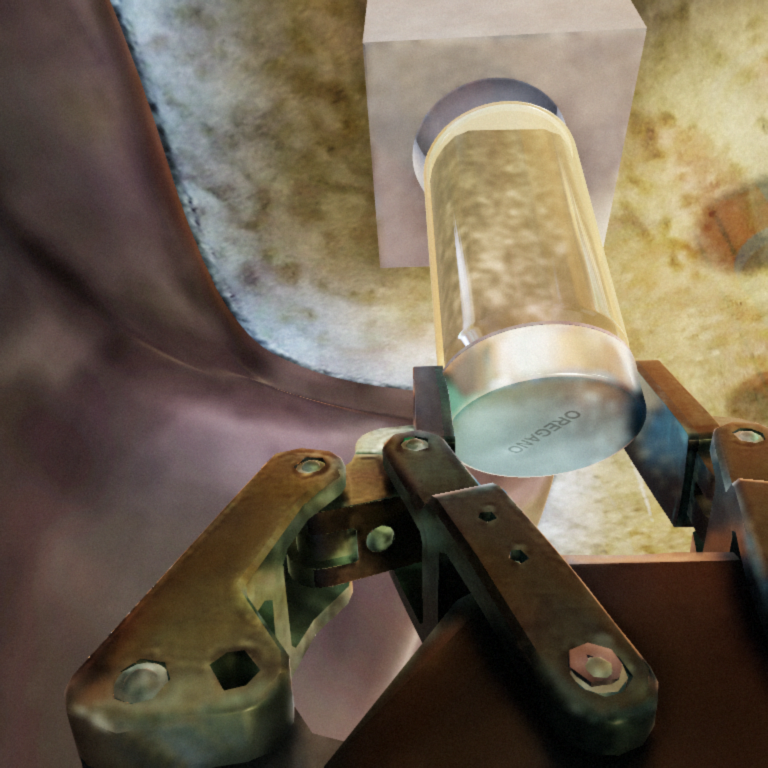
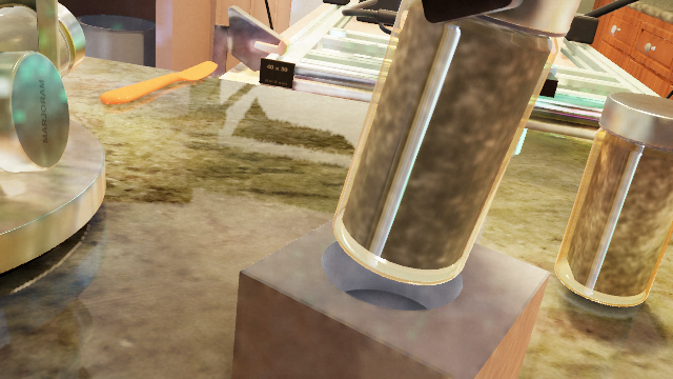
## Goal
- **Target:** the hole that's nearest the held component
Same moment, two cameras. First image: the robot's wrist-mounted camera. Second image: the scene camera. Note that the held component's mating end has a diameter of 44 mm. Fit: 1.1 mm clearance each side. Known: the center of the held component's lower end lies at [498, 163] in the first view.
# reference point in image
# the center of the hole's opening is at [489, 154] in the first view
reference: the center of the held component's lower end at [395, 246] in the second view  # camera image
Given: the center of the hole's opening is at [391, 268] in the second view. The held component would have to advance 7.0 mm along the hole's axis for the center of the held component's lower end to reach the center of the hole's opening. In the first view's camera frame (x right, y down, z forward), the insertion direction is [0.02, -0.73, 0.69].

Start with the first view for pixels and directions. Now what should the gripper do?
Tilt the held component's back end 8.7 deg toward the viewer, pivoting on its leading end. Shift the held component 2.0 mm to the left. Then slide it straight in.
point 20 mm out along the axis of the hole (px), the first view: [495, 190]
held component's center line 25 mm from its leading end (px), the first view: [507, 222]
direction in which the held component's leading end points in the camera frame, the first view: [-0.02, -0.82, 0.57]
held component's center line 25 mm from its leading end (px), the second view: [420, 179]
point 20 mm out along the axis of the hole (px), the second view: [402, 213]
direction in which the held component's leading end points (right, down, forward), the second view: [-0.26, 0.86, 0.44]
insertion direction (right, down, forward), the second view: [-0.13, 0.91, 0.40]
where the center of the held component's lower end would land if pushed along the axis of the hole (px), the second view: [392, 265]
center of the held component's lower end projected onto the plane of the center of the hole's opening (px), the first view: [496, 151]
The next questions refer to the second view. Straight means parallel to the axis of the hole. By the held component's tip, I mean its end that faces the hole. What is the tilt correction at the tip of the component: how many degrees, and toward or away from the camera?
1.7° toward the camera
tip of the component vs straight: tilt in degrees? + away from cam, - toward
+1.7°
